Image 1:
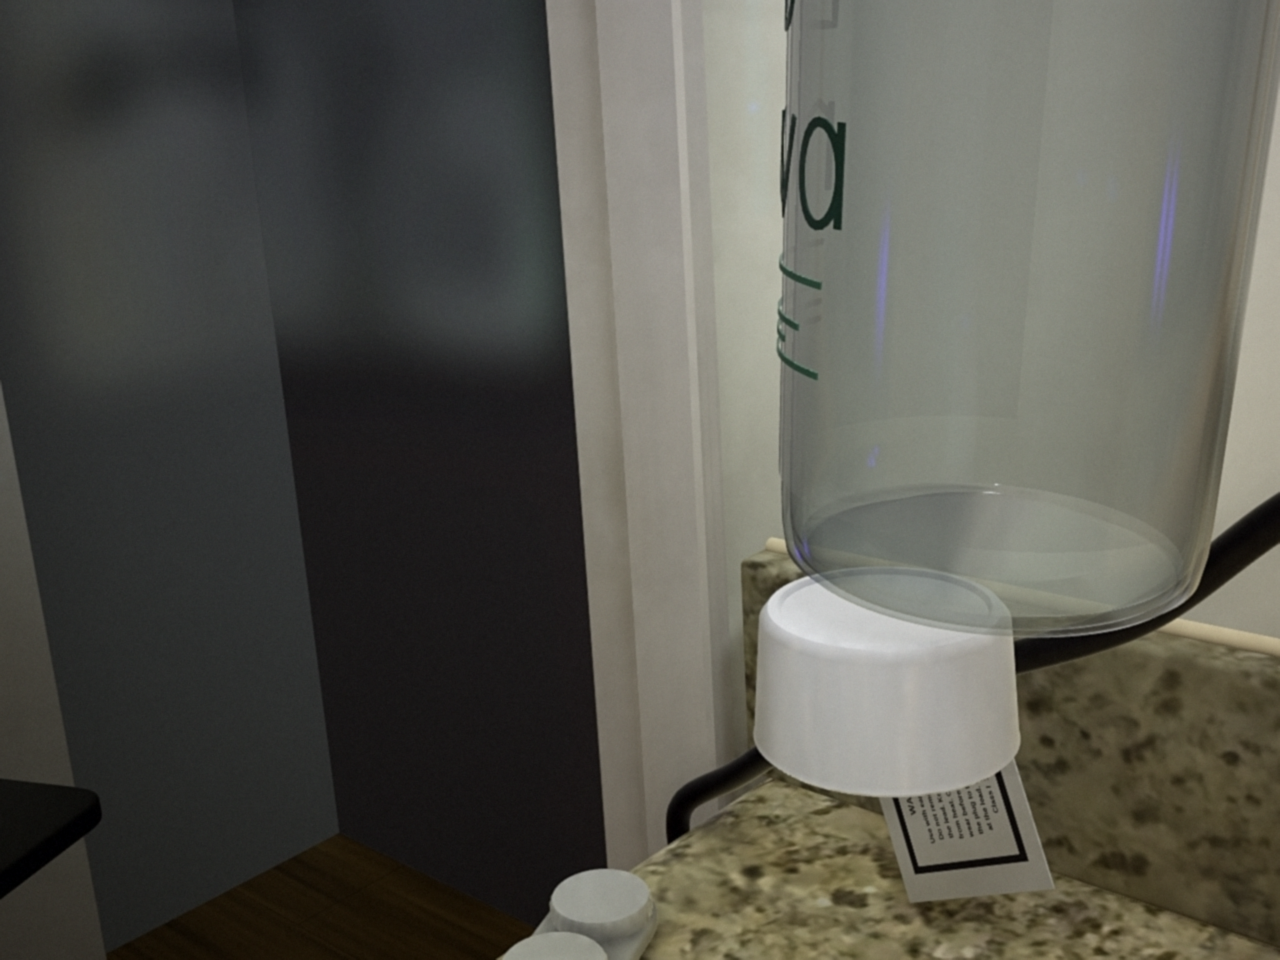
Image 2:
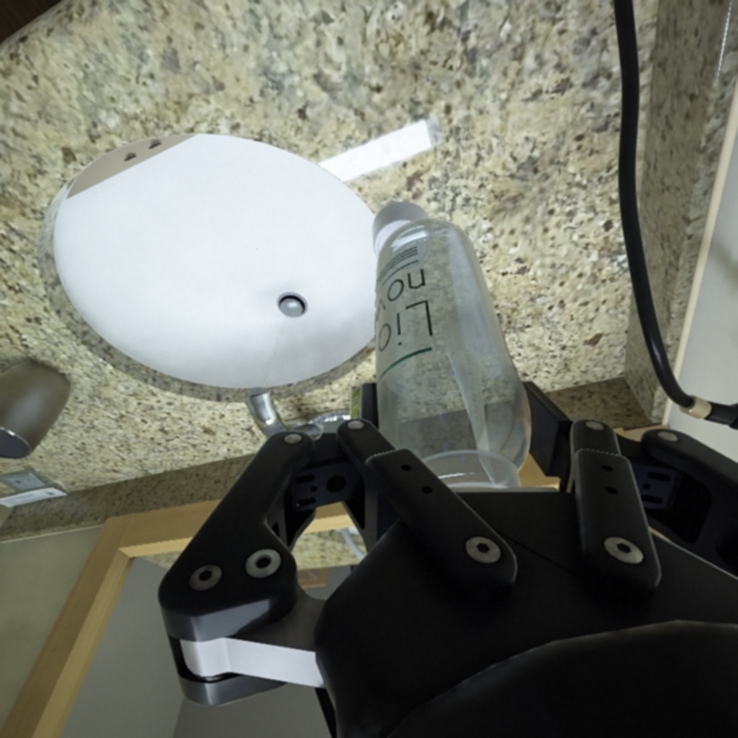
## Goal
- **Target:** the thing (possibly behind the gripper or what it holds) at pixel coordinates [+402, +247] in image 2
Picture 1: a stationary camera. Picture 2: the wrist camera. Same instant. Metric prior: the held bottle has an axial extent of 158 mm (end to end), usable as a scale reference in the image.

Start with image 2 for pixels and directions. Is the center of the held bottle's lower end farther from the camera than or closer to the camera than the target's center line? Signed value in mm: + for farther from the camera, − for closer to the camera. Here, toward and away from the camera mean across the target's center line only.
8
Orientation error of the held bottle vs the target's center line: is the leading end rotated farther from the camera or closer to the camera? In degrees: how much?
closer, 4°
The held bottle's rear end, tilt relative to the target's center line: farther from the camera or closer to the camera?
farther
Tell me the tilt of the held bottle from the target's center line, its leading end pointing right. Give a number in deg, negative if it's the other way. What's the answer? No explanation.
-1
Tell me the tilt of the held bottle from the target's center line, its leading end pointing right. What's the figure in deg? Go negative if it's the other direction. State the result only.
-1
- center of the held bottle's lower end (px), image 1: [985, 558]
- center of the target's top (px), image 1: [883, 604]
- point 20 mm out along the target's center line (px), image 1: [882, 463]
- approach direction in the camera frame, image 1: [0.06, 0.96, 0.27]
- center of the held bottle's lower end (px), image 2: [425, 261]
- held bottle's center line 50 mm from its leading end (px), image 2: [434, 320]
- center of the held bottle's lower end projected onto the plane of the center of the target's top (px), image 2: [424, 256]
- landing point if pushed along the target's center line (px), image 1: [985, 595]
